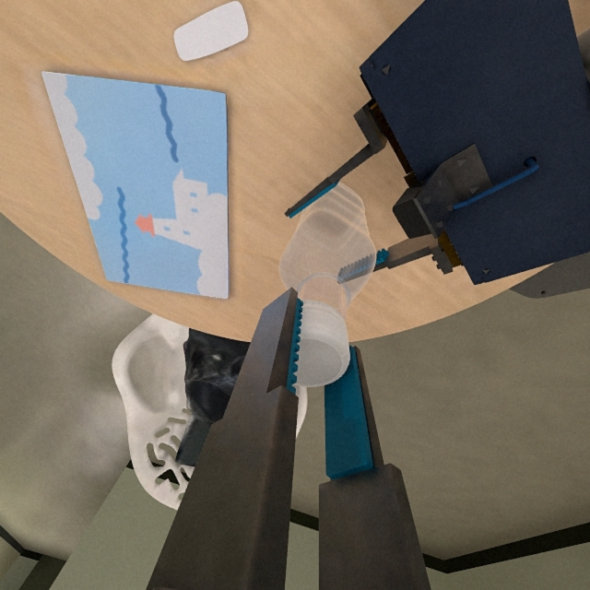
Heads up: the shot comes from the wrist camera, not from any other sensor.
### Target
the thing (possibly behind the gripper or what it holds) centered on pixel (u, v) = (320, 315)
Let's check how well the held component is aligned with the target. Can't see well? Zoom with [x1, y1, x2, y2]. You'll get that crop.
[210, 240, 360, 390]
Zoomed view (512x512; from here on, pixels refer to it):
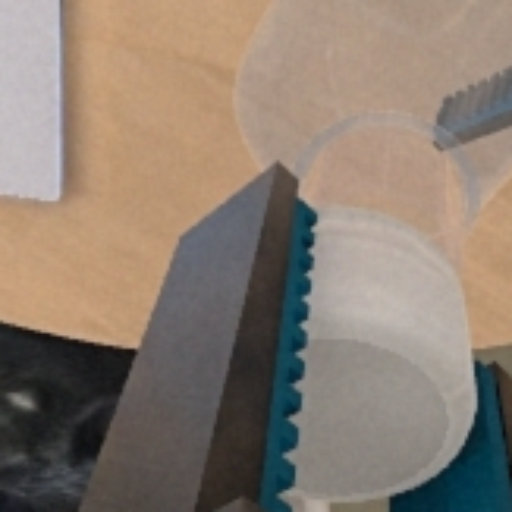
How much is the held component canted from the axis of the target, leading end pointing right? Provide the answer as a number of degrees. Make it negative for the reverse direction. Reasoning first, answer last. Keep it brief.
Leading end at (337, 296)
20 mm back along its center line: (332, 410)
If it were straight, that would be at (320, 407)
The difference has a component of 12.3 px right
At about 8.71 px/mm, that's 12.3 / 8.71 = 1.4 mm
Its tail end leans asin(1.4 / 20) = 4° that way, so its leading end points left
=> -4
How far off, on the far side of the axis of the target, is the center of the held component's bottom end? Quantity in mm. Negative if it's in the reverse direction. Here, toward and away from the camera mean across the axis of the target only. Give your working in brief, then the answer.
Leading end at (337, 296), target at (374, 258)
Gap along the axis ≈ 18.4 mm
Pushed straight on, it lands at (349, 218)
Its miss has a component of 37.1 px toward the camera
Scale that way ≈ 5.27 px/mm
Offset = 37.1 / 5.27 = 7.0 mm
=> -7.0
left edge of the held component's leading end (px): (220, 285)
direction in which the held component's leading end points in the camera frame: [0.07, -0.56, 0.83]
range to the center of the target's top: 13.8 cm
